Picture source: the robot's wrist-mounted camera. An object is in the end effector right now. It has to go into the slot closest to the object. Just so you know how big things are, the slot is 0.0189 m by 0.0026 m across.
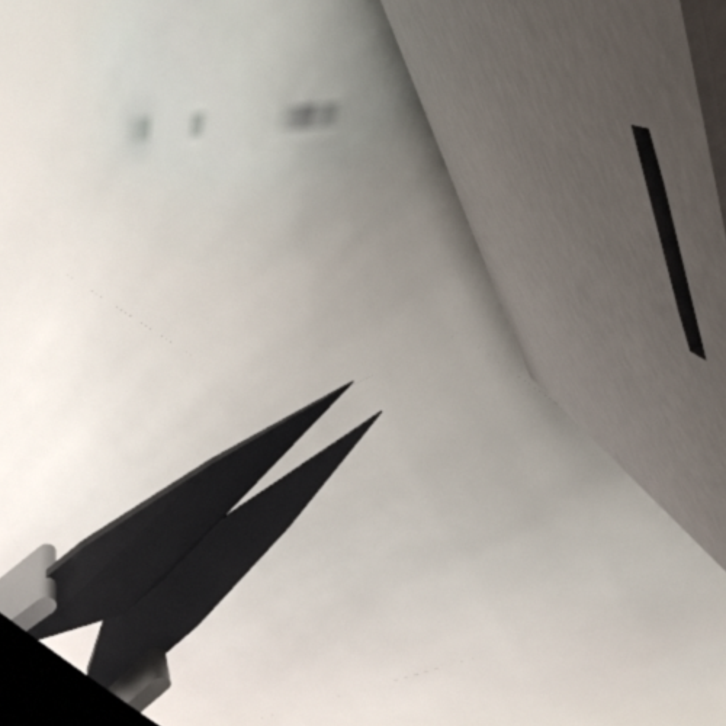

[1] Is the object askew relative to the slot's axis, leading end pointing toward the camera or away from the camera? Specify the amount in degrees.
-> 2° toward
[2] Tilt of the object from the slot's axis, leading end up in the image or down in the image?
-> Up
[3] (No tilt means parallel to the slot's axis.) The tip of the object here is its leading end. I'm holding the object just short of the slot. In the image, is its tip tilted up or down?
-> Up
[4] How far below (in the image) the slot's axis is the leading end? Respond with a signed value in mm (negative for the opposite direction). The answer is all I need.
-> -2.3
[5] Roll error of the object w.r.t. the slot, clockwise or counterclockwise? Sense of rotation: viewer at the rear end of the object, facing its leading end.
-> Clockwise
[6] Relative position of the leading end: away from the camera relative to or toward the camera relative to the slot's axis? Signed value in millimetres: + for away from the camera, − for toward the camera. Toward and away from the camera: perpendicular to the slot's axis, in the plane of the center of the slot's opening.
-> -0.1
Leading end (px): [368, 396]
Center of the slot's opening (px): [671, 251]
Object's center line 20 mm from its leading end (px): [185, 547]
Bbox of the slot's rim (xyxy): [634, 125, 703, 359]
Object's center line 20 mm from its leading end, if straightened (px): [164, 519]
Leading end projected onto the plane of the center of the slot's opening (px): [656, 221]
